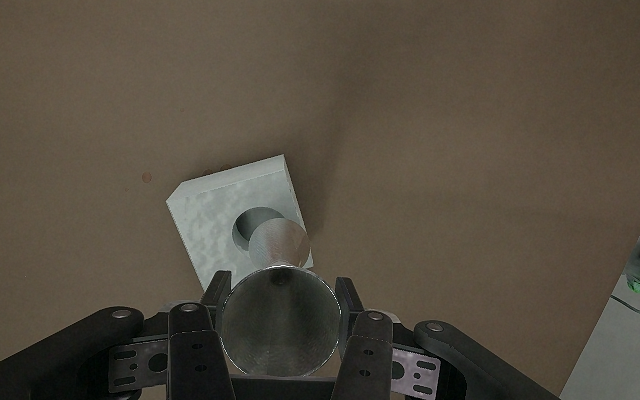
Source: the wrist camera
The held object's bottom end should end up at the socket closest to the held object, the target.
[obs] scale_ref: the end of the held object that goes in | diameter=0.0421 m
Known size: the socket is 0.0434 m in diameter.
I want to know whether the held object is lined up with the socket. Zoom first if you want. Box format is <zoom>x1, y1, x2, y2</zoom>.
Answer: <zoom>150, 100, 450, 400</zoom>
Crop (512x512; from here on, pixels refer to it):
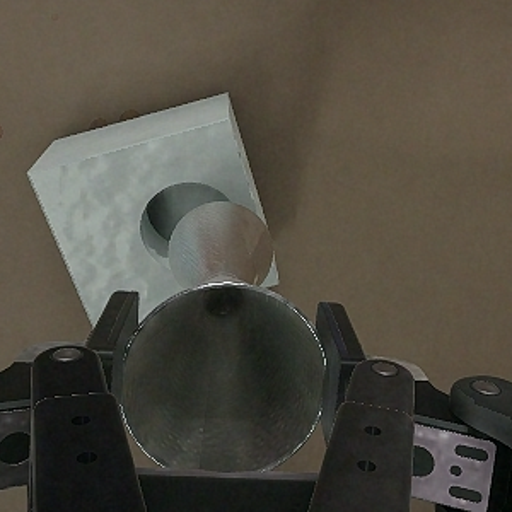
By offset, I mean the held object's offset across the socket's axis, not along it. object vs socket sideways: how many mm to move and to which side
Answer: 13 mm, left
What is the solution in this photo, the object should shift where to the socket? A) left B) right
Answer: A
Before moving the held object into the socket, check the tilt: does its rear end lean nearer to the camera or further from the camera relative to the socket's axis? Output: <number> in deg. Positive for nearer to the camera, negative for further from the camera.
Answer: 11.5
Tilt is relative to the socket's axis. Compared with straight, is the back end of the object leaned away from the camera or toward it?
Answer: Toward the camera
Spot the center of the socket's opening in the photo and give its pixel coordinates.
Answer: [190, 228]
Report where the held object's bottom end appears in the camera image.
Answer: [221, 252]
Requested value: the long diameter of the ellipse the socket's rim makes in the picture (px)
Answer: 100 px
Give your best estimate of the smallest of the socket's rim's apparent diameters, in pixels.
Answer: 90 px
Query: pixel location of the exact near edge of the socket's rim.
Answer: [192, 182]
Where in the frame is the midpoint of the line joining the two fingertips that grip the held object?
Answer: [227, 332]
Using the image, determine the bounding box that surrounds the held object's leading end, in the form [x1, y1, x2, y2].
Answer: [168, 201, 273, 302]
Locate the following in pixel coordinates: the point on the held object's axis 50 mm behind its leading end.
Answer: [222, 291]
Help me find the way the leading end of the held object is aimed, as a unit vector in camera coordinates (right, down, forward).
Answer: [-0.11, -0.13, 0.98]
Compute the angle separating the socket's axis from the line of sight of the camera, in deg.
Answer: 24.3°
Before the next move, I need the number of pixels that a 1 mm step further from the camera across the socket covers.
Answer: 2.1
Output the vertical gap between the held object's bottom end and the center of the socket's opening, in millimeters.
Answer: 26 mm
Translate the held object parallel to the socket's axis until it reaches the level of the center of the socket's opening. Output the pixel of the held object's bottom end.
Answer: [220, 226]
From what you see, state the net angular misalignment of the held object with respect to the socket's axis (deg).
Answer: 11.5°
